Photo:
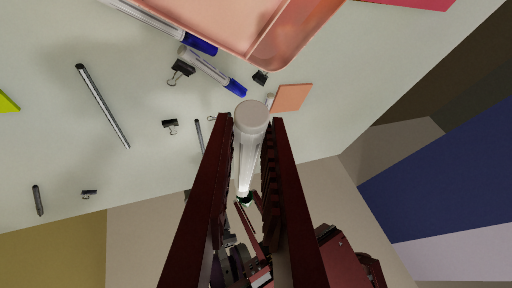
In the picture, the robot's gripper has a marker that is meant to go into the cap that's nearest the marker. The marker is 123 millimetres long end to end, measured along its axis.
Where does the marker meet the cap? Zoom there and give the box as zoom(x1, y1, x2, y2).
zoom(180, 160, 280, 260)
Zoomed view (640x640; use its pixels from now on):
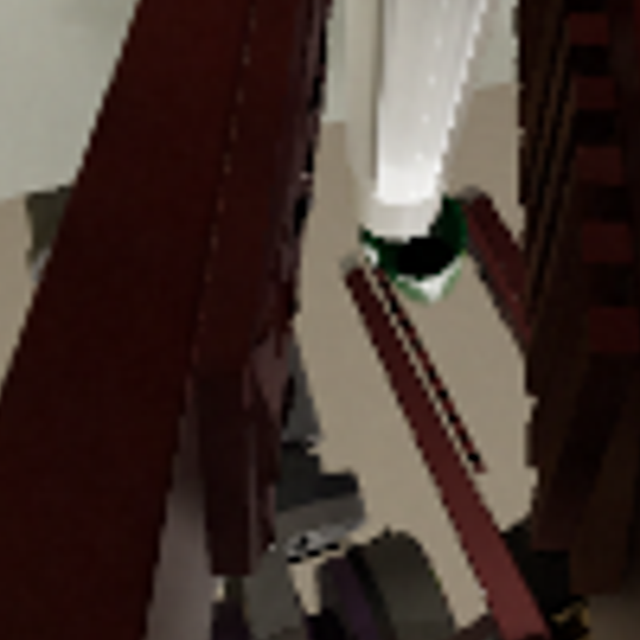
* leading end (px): [395, 193]
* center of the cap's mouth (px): [419, 231]
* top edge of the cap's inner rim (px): [419, 188]
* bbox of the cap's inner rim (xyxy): [376, 188, 461, 275]
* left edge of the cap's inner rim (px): [375, 231]
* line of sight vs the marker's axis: 13°
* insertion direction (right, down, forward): [-0.02, 0.41, 0.91]
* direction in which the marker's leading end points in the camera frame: [-0.10, 0.44, 0.89]
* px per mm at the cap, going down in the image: 6.1
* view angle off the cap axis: 10°
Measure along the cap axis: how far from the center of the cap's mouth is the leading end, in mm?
Can't tell exactly when looking along the axis: roughly 22 to 45 mm. A side view would help.
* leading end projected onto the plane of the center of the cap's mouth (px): [404, 229]
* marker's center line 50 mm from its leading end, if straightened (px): [372, 103]
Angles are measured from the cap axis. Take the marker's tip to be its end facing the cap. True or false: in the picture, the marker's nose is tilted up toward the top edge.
False
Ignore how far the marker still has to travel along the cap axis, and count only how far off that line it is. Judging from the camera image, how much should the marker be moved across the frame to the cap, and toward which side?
2.4 mm toward the right
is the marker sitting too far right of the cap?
no
